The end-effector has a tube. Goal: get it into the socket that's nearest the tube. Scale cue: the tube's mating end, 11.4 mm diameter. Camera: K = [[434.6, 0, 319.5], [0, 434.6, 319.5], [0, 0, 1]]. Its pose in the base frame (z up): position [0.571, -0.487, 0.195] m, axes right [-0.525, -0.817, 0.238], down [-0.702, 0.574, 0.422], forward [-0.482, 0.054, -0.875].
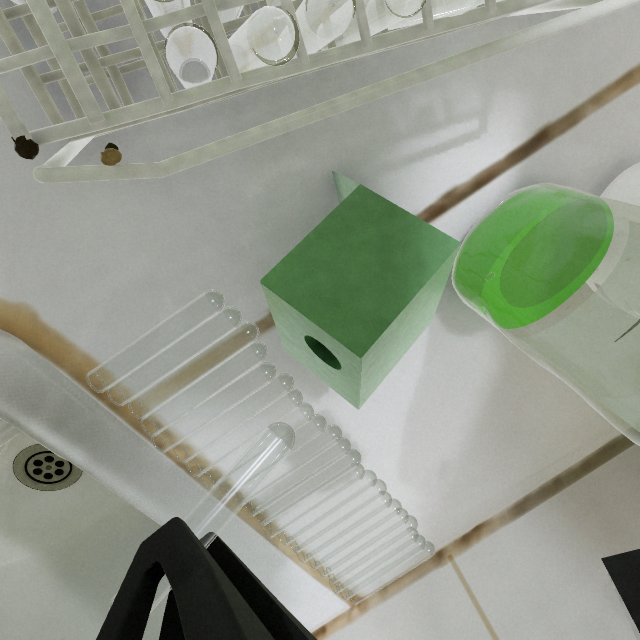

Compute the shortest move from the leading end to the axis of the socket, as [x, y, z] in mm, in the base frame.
[10.3, 0.1, -0.2]

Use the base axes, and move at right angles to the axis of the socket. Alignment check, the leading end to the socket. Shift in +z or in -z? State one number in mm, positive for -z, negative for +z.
0.2

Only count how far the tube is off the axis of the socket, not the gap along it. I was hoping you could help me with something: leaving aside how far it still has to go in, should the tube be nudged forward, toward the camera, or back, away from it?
forward

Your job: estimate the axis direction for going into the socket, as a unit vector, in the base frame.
[0.00, -0.92, -0.40]

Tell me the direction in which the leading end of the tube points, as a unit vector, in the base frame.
[-0.01, -0.92, -0.40]

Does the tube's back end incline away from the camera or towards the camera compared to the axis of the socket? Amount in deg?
0°

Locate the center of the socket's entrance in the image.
(322, 352)

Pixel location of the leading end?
(290, 425)

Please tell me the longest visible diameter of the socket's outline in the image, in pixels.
49 px

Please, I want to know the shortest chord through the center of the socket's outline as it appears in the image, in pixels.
12 px

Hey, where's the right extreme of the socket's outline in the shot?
(341, 369)

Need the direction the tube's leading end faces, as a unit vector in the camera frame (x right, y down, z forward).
[0.66, -0.69, 0.31]

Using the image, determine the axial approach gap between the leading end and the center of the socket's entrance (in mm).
25.4 mm

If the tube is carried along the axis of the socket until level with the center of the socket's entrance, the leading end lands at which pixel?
(337, 371)

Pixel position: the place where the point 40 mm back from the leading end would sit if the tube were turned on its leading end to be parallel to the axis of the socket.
(205, 523)
